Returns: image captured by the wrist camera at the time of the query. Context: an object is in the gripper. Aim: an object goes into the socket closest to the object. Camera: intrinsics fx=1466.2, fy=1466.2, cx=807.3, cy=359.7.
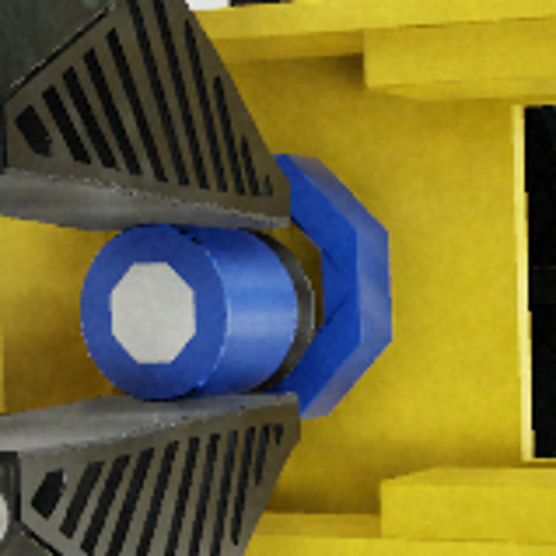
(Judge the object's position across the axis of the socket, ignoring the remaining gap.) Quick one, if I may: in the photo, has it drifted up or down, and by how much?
Down, 3.0 mm

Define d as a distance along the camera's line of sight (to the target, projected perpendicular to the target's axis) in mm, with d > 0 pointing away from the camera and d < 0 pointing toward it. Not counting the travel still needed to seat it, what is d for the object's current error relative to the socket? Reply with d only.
-2.0

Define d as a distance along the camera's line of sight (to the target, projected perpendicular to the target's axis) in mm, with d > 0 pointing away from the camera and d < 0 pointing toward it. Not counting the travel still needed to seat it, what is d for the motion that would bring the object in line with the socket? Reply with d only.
2.0

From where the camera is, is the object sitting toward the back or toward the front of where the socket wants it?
front
